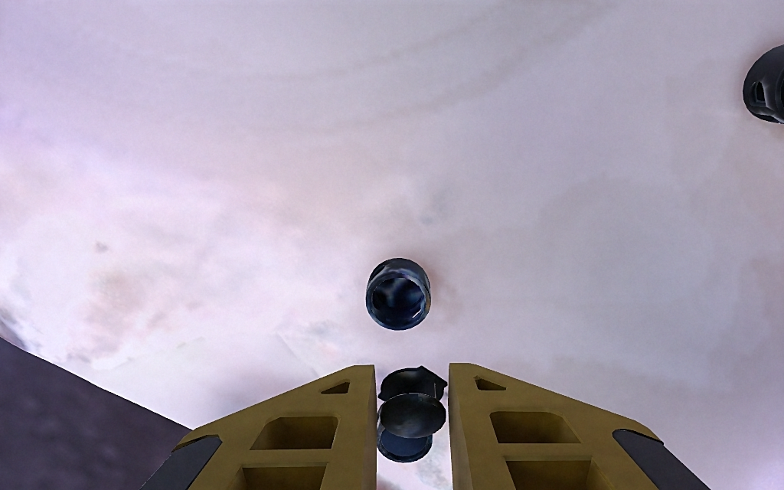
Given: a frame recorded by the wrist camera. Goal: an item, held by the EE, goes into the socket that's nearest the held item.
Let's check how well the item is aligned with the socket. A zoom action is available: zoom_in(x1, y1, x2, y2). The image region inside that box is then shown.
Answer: zoom_in(340, 250, 540, 450)
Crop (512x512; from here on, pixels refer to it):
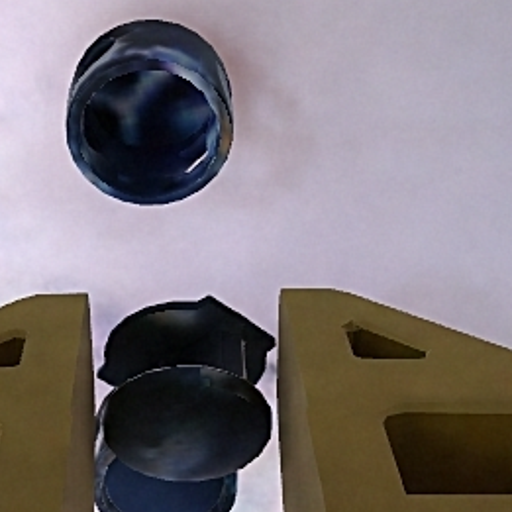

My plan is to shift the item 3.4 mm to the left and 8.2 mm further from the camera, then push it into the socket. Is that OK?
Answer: Not yet. That move goes the wrong way. Tilt the item's back end 15° nearer to the camera, pivoting on its leading end. Shift the item 3.4 mm to the left and 8.2 mm nearer to the camera. Then guide it straight in.

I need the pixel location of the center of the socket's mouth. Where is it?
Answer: (149, 135)

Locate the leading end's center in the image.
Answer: (184, 351)

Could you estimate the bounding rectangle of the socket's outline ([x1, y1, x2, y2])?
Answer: [80, 71, 218, 195]

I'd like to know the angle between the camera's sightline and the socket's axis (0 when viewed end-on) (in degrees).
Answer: 28°

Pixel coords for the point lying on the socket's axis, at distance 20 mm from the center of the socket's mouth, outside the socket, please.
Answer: (144, 250)

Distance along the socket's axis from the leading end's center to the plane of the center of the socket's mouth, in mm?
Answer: 21.9 mm

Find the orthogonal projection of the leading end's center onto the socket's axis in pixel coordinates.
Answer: (143, 264)

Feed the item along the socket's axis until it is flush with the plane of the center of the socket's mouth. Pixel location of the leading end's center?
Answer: (183, 210)

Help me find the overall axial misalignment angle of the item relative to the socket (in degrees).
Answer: 15°
